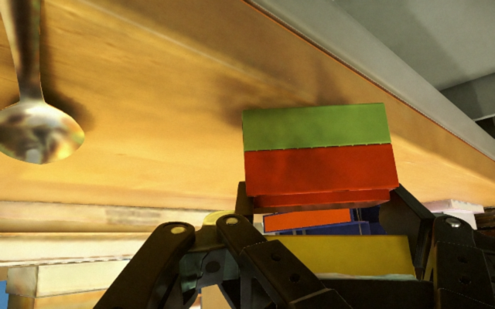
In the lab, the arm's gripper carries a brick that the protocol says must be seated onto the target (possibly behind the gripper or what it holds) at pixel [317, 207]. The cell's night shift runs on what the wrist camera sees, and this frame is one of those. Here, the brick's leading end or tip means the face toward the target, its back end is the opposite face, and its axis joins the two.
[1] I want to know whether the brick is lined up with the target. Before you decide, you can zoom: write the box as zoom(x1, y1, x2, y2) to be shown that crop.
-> zoom(150, 49, 410, 309)
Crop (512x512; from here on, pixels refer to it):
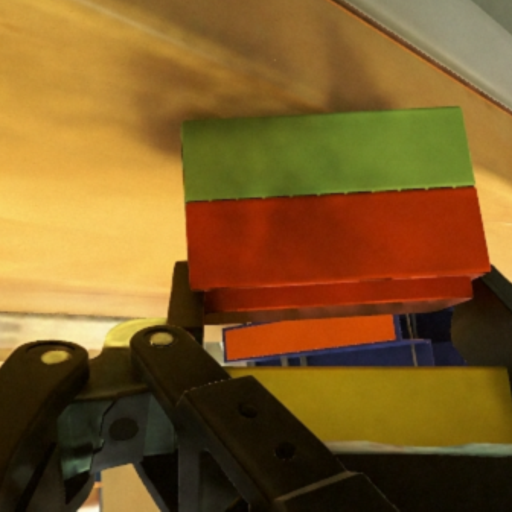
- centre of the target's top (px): (329, 312)
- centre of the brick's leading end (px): (337, 378)
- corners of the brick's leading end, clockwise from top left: (195, 365), (510, 366), (453, 388), (194, 387)
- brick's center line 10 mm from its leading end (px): (340, 424)
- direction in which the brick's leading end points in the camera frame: [0.00, -0.92, 0.39]

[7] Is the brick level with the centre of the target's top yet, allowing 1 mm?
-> no
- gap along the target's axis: 14.7 mm
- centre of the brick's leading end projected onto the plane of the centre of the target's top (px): (329, 312)
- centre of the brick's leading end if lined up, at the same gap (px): (337, 378)

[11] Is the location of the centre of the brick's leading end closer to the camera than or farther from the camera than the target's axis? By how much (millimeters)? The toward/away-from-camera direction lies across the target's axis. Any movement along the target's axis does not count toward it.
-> Hard to tell from this view: somewhere between 11.0 mm closer and 3.0 mm farther. A closer look or another angle would help.

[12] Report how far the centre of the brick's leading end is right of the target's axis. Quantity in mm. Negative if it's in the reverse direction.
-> 0.0

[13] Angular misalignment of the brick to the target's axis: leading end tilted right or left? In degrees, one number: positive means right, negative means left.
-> 1.9

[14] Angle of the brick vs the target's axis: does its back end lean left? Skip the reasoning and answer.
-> yes

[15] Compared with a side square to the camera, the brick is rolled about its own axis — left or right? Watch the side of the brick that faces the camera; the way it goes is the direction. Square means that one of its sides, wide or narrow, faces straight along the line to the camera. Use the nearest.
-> right

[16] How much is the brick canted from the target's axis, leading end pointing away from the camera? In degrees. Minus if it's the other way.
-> 7.5
